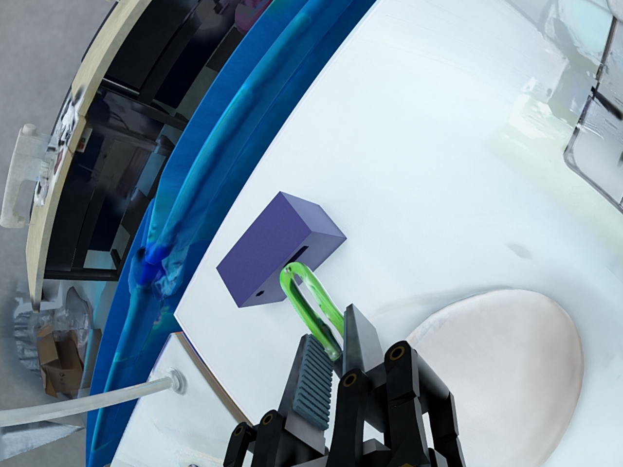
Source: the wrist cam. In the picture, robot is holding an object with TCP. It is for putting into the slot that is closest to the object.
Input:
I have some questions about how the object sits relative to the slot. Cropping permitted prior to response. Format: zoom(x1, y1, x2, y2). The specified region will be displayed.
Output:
zoom(200, 210, 380, 390)
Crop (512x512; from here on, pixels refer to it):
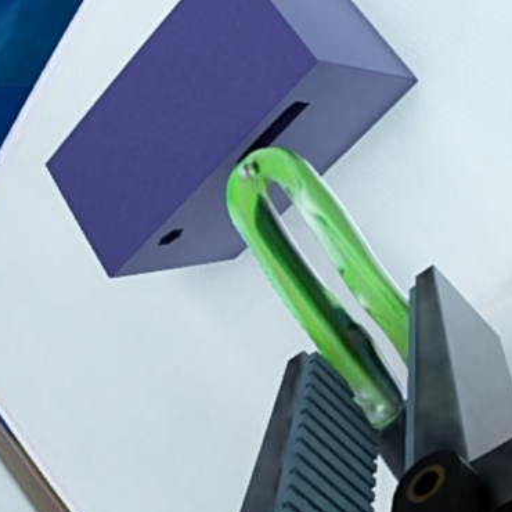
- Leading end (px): x=249, y=160
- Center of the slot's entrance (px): x=271, y=133
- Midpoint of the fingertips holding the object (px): x=392, y=359
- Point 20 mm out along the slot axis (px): x=316, y=195
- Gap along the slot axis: 6 mm
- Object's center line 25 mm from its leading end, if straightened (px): x=308, y=244
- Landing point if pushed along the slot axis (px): x=235, y=140
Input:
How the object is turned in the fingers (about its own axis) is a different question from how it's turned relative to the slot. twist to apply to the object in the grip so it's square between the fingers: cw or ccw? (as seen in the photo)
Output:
ccw
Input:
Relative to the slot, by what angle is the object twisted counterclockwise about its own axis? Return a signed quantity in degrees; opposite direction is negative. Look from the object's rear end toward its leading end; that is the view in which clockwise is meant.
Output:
-14
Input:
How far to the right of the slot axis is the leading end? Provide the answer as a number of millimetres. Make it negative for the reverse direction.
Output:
-8
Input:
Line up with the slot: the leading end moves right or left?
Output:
Right
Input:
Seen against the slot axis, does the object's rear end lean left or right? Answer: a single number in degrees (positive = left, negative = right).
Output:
+1
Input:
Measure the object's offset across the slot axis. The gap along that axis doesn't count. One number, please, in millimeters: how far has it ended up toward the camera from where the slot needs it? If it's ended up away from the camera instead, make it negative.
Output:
+10 mm
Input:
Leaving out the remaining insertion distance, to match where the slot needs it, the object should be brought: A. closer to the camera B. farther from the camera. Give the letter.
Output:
B
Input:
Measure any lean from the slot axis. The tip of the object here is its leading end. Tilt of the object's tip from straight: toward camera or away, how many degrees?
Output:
Away, 3°
